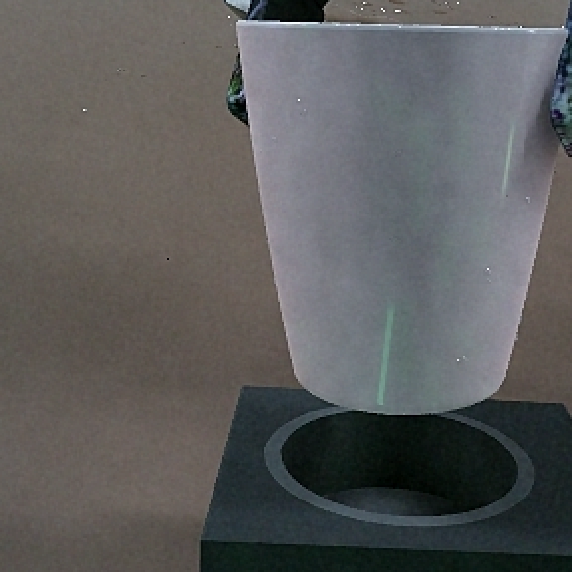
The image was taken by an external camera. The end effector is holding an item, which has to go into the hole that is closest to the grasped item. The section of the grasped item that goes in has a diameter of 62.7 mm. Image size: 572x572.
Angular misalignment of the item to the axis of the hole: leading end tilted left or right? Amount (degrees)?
4° right

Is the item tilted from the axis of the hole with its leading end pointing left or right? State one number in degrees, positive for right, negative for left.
4

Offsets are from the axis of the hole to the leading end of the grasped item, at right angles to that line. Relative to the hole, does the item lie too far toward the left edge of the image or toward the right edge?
It lies too far toward the left edge.

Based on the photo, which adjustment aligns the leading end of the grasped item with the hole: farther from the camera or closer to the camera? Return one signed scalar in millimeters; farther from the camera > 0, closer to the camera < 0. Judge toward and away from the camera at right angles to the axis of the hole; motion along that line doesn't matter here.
4.0

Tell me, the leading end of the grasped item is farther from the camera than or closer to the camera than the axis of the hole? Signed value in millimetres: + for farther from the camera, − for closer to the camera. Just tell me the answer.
-4.0

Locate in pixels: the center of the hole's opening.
(399,456)

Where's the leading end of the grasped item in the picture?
(399,376)

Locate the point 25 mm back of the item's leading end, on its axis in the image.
(402,282)

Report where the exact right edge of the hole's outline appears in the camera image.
(518,467)

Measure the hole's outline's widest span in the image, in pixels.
237

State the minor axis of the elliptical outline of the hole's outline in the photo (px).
106

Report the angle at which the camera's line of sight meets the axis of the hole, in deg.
64

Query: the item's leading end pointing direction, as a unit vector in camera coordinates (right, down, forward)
[-0.02, 0.93, 0.37]

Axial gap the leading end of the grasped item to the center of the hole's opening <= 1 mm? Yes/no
no

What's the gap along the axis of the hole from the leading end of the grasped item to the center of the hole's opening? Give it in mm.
24.9 mm

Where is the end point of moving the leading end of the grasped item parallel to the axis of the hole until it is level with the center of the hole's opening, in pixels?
(391,462)

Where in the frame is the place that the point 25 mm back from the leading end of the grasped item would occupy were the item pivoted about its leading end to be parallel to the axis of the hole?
(408,282)
